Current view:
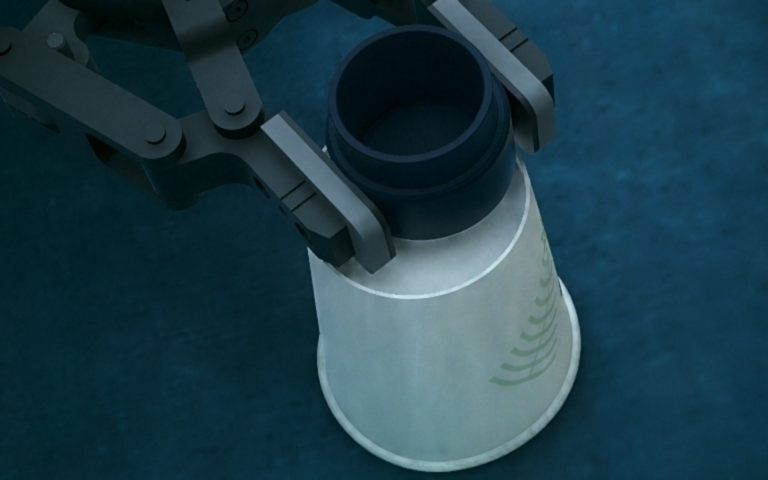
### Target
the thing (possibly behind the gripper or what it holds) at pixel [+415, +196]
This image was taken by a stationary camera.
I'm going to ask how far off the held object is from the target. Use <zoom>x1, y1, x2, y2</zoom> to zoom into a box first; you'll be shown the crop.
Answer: <zoom>170, 0, 610, 440</zoom>
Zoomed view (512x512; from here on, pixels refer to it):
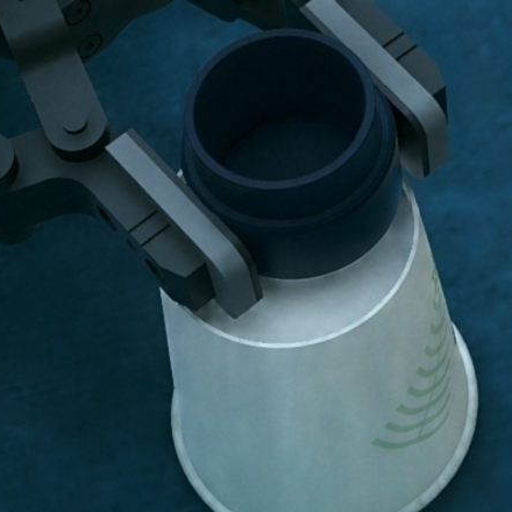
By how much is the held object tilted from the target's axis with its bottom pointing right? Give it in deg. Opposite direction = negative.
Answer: 1
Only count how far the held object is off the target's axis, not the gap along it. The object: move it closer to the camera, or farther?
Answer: Closer
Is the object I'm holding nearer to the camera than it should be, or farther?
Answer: It's farther than it should be.
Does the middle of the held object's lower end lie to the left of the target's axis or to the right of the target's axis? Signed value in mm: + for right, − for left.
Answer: 4.0
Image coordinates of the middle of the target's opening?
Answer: [285, 228]
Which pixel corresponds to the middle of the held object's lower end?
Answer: [298, 193]
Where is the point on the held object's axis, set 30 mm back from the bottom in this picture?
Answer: [279, 109]
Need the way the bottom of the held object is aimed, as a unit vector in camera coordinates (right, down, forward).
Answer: [0.14, 0.48, 0.86]
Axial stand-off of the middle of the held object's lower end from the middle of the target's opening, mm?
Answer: 5.1 mm
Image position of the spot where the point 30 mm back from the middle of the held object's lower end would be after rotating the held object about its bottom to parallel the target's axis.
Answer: [282, 110]
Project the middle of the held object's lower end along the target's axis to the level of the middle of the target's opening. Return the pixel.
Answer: [301, 206]
